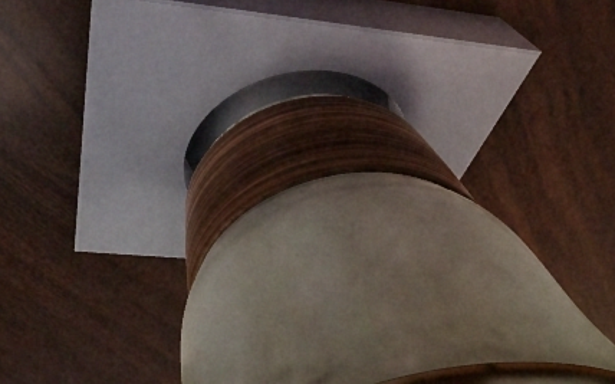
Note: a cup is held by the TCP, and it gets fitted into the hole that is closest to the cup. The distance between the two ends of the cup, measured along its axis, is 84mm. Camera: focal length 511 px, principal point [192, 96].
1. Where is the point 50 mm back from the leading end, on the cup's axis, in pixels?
[363, 349]
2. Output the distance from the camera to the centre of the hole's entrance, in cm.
16.8 cm
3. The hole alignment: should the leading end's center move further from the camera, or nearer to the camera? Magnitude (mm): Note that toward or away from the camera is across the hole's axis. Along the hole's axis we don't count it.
Further, 5.7 mm
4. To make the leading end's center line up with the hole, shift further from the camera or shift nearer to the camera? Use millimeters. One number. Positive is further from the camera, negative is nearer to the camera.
5.7
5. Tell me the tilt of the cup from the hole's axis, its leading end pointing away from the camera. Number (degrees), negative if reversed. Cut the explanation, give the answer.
8
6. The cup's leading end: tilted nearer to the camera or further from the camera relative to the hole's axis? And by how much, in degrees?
Further, 8 degrees
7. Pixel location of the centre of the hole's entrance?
[295, 165]
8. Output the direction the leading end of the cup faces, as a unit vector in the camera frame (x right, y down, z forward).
[-0.04, -0.45, 0.89]
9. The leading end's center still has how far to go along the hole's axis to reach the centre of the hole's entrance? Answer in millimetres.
17.3 mm
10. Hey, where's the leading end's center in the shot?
[305, 193]
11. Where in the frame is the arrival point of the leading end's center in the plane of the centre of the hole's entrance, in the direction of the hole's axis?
[291, 153]
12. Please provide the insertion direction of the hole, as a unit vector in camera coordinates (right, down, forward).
[-0.06, -0.57, 0.82]
